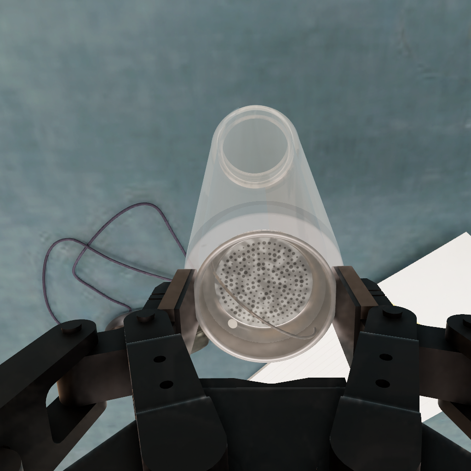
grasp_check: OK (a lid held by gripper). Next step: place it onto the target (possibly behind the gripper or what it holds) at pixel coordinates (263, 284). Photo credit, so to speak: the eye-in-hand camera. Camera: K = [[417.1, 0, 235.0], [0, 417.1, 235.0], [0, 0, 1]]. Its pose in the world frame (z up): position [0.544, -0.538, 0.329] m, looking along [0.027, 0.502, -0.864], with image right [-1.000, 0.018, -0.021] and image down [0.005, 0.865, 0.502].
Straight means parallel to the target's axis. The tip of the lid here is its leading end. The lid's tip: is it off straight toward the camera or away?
Away, by 12.6°.

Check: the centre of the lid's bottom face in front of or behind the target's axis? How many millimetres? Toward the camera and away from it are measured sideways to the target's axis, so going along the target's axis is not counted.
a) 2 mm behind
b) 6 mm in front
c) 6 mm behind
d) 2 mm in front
b

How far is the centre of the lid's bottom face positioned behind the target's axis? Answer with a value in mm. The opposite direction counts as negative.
-6

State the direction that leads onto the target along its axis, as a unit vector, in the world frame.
[0.00, 0.00, -1.00]

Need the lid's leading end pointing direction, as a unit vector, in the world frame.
[-0.01, 0.22, -0.98]
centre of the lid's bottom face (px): (263, 283)
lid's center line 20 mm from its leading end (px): (264, 307)
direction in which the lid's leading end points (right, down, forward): [0.04, -0.30, 0.95]
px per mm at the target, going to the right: 2.4
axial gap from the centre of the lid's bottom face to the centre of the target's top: 7 mm
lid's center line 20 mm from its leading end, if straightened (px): (265, 317)
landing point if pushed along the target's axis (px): (262, 273)
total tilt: 12.6°
